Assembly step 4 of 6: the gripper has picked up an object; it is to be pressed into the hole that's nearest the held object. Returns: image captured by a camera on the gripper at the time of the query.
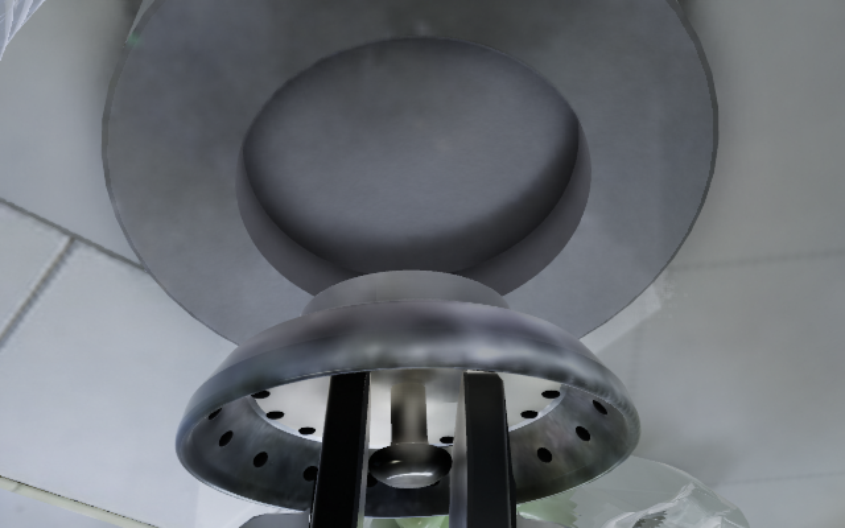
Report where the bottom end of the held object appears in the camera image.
[405, 322]
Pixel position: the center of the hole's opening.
[414, 196]
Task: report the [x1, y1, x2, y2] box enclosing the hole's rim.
[235, 36, 591, 317]
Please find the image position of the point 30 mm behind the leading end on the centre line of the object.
[410, 479]
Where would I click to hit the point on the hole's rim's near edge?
[406, 35]
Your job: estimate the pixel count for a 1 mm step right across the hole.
4.8
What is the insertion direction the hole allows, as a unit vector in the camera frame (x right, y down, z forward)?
[-0.05, -0.68, 0.73]
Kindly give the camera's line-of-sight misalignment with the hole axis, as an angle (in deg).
39°
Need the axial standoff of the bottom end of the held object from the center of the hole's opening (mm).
27.5 mm
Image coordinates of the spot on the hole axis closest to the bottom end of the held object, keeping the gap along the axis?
[421, 291]
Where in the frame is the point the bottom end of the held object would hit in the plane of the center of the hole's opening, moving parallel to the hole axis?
[401, 227]
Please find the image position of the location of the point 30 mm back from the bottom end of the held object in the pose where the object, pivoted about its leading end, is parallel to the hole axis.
[412, 457]
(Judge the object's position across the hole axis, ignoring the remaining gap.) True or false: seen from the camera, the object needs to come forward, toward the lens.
True
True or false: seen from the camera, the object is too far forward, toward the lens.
False
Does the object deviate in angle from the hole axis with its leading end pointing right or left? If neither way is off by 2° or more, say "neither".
neither
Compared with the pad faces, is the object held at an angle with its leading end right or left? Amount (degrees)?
left, 4°
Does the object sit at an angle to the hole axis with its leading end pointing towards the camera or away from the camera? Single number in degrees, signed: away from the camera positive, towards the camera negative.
-16
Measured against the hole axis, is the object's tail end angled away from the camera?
yes
